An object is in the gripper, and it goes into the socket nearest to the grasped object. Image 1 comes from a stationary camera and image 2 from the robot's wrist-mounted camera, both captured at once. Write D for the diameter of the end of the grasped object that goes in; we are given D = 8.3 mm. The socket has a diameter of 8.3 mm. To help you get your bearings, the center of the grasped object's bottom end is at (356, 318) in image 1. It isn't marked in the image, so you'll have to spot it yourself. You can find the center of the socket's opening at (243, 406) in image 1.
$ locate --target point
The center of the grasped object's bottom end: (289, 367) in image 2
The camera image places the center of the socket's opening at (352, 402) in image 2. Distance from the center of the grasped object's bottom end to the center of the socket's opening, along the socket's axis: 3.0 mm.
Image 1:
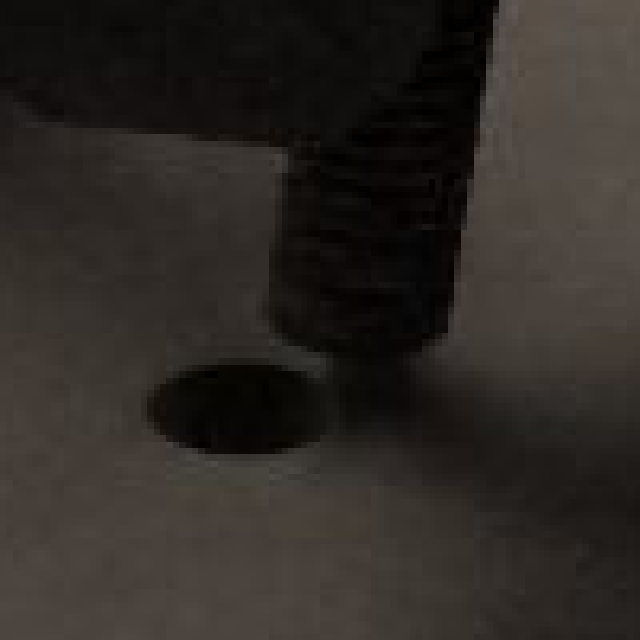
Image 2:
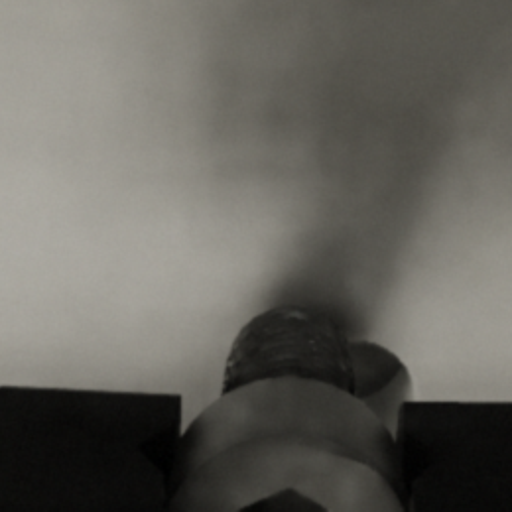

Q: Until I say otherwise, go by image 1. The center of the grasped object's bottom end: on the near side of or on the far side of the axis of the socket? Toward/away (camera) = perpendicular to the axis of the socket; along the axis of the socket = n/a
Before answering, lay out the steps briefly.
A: Image 1: leading end at (356, 318), socket at (243, 406)
Image 2: leading end at (289, 367), socket at (352, 402)
Let g be the gap along the axis, d the offset away from image 1's camera, and s the offset to the right in image 1
s ≈ 5.0 mm
In image 1 it looks 3.9 mm out along the axis: 0.87 g + 0.49 d - 0.01 s = 3.9
In image 2 it looks -4.0 mm across the axis (right is positive): -0.97 d - 0.25 s = -4.0
Solving: g = 2.9 mm, d = 2.8 mm
=> far side
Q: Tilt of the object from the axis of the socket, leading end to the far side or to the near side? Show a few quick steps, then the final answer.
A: If it were straight, the object would be seen about 62° from end-on
It's seen about 60° from end-on
Its back end leans 62 - 60 = 2° to the near side, so its leading end points to the far side
=> far side
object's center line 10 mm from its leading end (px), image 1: (384, 119)
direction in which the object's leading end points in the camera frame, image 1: [-0.08, 0.87, 0.49]
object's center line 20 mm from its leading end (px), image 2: (285, 496)
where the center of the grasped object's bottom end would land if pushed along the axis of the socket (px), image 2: (290, 347)
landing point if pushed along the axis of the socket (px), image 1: (355, 376)
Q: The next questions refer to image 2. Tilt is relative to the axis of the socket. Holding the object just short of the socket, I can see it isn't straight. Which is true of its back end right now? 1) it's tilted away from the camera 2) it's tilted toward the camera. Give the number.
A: 2
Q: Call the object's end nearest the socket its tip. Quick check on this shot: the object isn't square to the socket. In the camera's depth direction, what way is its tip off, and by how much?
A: Away from the camera, 7°
